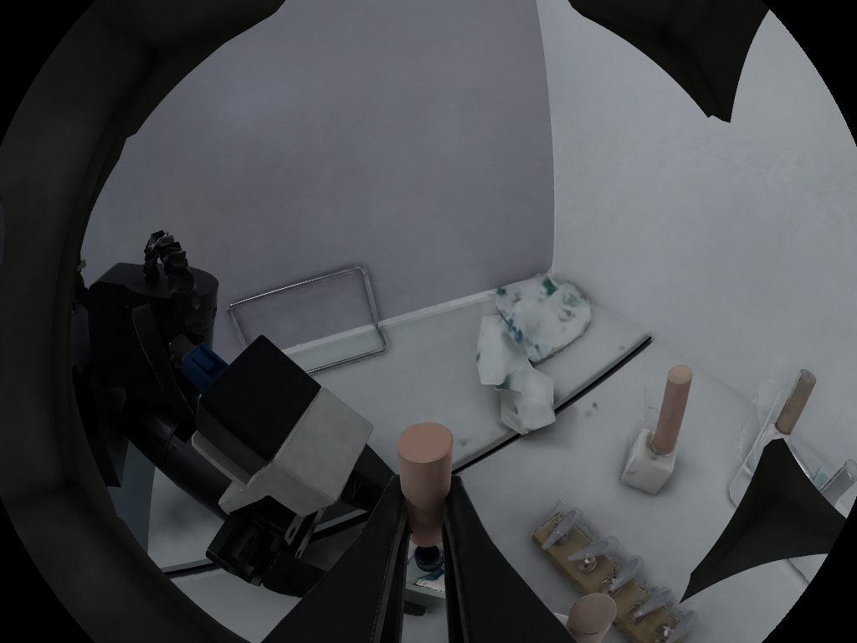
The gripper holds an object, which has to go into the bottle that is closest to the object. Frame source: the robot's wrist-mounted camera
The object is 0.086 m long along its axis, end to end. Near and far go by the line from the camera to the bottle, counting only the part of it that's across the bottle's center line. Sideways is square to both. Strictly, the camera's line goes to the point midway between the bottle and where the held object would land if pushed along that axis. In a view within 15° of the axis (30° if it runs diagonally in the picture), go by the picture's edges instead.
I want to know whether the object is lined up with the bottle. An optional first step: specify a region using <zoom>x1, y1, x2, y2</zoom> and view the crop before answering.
<zoom>390, 520, 490, 620</zoom>
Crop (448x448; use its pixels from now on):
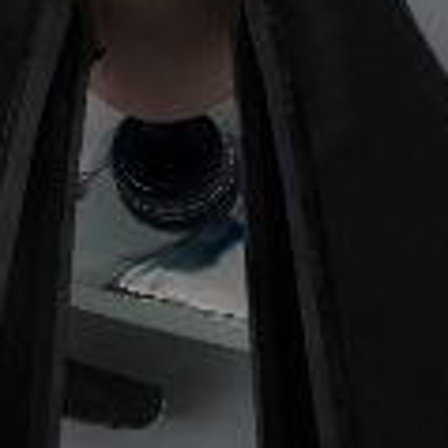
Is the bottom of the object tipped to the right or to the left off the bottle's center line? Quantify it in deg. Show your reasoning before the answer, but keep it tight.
Bottom at [165, 122]
30 mm back along its center line: [163, 21]
If it were straight, that would be at [122, 23]
The difference has a component of 38.2 px to the right
At about 12.15 px/mm, that's 38.2 / 12.15 = 3.1 mm
Its upper end leans asin(3.1 / 30) = 6° that way, so its bottom points to the left
So: left, 6°
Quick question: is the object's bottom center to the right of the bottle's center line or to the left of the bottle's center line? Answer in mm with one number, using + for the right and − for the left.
1.0
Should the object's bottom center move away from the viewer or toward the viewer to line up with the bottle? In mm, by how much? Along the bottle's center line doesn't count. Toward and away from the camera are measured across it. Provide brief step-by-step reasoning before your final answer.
Bottom at [165, 122], bottle at [166, 148]
Gap along the axis ≈ 2.8 mm
Pushed straight in, it lands at [168, 130]
Its miss has a component of 16.0 px away from the viewer
Scale that way ≈ 8.85 px/mm
Offset = 16.0 / 8.85 = 1.8 mm
So: toward, 1.8 mm
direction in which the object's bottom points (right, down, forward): [0.00, 0.85, 0.53]
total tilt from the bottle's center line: 6°
